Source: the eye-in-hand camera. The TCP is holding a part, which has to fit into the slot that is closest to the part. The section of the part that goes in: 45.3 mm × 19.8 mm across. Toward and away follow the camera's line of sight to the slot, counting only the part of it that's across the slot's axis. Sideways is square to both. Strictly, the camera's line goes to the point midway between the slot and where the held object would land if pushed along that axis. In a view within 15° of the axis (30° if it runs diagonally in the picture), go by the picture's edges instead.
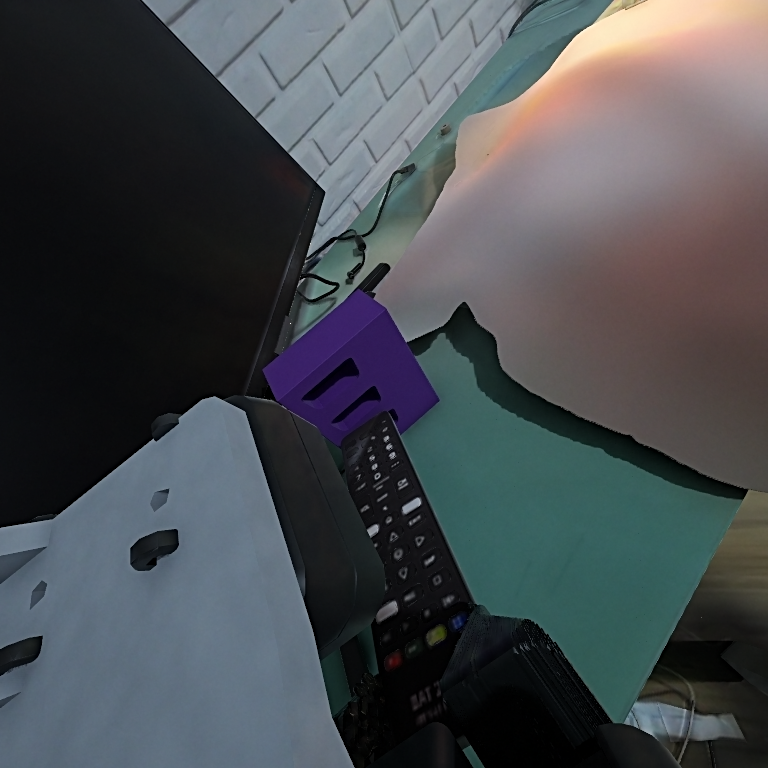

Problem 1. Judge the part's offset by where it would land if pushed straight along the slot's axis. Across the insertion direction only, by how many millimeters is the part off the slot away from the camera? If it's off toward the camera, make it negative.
+10.4 mm

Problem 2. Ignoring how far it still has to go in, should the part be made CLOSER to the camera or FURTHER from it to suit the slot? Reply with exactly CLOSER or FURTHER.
CLOSER

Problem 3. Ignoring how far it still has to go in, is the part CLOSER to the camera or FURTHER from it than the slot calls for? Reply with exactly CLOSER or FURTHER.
FURTHER

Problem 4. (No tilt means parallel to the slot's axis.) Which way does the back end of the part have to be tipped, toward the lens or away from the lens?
Away from the lens

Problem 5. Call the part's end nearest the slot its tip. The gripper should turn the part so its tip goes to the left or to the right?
So the tip goes to the left.

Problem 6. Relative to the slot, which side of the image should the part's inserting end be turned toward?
Left

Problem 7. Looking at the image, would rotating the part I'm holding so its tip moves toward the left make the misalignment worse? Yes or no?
No
